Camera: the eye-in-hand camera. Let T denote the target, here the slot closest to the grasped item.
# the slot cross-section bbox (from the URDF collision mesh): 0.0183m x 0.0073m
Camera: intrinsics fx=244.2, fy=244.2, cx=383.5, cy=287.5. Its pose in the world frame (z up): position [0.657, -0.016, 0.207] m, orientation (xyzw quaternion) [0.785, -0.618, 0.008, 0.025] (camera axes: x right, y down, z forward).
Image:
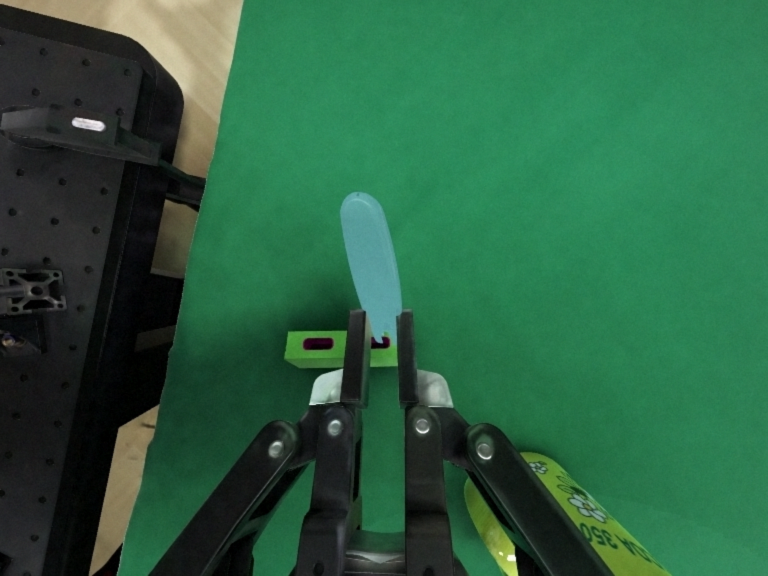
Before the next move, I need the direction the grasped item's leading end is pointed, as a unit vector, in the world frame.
[-0.43, -0.21, -0.88]
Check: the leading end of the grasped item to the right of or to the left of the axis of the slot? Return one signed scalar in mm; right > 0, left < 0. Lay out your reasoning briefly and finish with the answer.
Leading end at (388,339), slot at (375,342)
Gap along the axis ≈ 10.7 mm
Pushed straight in, it lands at (387,343)
Its miss has a component of 12.8 px right
Scale that way ≈ 1.53 px/mm
Offset = 12.8 / 1.53 = 8.4 mm
=> 8.4
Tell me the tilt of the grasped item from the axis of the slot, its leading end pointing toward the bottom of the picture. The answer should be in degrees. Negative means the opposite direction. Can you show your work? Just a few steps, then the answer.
Leading end at (388,339)
50 mm back along its center line: (382,310)
If it were straight, that would be at (392,308)
The difference has a component of 1.4 px toward the bottom of the picture
At about 2.15 px/mm, that's 1.4 / 2.15 = 0.7 mm
Its back end leans asin(0.7 / 50) = 1° that way, so its leading end points toward the top of the picture
=> -1
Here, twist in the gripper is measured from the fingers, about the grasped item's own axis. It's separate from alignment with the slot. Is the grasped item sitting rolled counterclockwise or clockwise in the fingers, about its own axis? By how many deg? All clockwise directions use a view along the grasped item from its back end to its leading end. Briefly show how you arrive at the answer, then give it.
Across its leading end, its midline runs from (375,337) to (401,341)
Square in the fingers, that would run from (375,339) to (401,339)
So it's rolled about 10° clockwise
=> Clockwise, 10 deg
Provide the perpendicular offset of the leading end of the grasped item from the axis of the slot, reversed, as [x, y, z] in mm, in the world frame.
[-1.3, 8.3, -0.6]
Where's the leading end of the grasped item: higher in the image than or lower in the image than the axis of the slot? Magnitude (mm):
Lower, 0.7 mm
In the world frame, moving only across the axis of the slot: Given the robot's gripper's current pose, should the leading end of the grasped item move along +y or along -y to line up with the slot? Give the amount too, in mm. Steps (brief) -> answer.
Move right ≈ -8.4 mm, along [0.23, -0.97, 0.03]
Move toward the bottom of the picture ≈ -0.7 mm, along [-0.86, -0.19, 0.48]
y: -8.4 × -0.97 + -0.7 × -0.19 = 8.3 mm
=> +y, 8.3 mm
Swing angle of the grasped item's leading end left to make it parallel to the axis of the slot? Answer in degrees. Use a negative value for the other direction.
5
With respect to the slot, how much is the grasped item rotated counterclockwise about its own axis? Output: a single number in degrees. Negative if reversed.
-11
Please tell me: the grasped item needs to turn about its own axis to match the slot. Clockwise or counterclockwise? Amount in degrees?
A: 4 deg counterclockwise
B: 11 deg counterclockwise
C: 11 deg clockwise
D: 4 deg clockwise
B
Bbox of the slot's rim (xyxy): [361, 337, 389, 348]
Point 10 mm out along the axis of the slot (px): (374,338)
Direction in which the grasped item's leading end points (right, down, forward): [0.07, 0.44, 0.89]
